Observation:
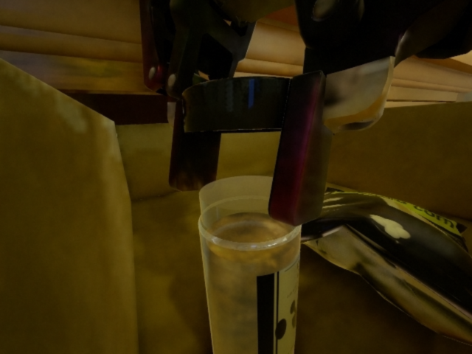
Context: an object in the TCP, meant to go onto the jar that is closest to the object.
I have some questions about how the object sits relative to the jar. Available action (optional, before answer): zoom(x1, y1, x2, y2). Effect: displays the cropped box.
zoom(130, 60, 350, 280)
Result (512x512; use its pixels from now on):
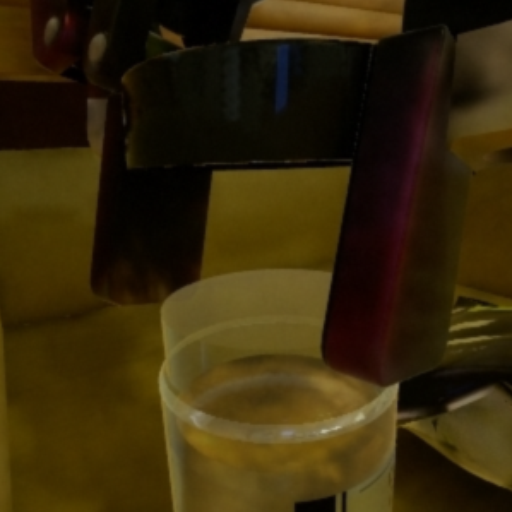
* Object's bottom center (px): (272, 166)
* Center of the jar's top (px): (274, 298)
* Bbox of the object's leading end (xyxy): [127, 159, 422, 171]
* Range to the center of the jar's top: 7.6 cm
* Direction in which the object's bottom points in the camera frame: [0.03, 0.98, 0.21]
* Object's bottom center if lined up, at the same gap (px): (271, 166)
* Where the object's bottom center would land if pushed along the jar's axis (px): (275, 298)
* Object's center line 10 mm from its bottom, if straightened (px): (270, 99)

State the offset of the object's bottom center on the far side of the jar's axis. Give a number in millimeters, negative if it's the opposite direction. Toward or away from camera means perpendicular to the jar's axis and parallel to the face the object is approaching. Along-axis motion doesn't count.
-0.4

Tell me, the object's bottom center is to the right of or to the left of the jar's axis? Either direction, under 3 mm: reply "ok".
ok

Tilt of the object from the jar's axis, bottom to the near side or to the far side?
Near side

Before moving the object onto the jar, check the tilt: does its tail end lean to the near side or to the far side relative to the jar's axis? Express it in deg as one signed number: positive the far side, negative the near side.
5
